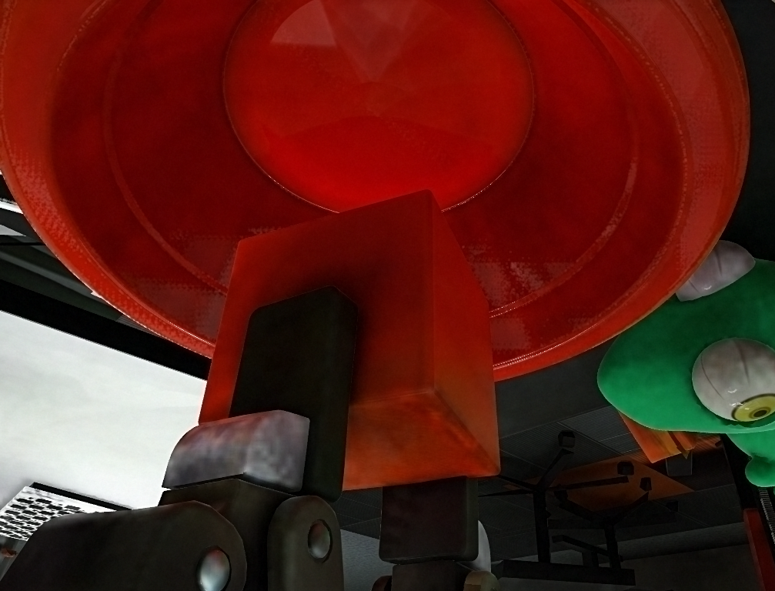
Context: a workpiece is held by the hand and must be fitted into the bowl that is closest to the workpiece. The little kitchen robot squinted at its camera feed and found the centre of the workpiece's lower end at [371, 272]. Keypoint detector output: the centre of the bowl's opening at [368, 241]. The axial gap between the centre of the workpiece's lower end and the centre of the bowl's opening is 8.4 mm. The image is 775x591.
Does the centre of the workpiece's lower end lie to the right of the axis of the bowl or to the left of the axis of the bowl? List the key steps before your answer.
Leading end at [371, 272], bowl at [368, 241]
Gap along the axis ≈ 8.4 mm
Pushed straight in, it lands at [373, 245]
Its miss has a component of 4.9 px to the right
Scale that way ≈ 3.94 px/mm
Offset = 4.9 / 3.94 = 1.2 mm
Answer: right

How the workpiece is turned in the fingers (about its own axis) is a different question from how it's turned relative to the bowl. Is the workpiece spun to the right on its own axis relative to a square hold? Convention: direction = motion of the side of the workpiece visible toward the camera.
yes

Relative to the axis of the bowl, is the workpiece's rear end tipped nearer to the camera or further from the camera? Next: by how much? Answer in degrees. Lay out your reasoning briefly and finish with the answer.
If it were straight, the workpiece would be seen about 53° from end-on
It's seen about 53° from end-on
Its rear end leans 53 - 53 = 0°
Answer: 0 degrees

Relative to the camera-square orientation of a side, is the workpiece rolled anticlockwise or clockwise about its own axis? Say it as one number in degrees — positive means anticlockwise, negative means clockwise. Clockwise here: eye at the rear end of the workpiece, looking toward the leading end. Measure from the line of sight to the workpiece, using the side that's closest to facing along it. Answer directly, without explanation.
27

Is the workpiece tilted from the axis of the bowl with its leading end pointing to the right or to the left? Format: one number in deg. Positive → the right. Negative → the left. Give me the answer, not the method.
-1

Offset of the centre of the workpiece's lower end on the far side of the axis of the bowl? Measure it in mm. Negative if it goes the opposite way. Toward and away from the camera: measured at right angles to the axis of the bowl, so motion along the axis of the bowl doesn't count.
1.7

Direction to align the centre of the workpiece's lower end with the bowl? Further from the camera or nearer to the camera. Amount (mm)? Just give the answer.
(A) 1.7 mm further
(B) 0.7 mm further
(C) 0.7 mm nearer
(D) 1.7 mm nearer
D
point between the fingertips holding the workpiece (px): [373, 352]
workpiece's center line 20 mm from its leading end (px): [366, 342]
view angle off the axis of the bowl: 50 degrees
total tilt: 1 degree
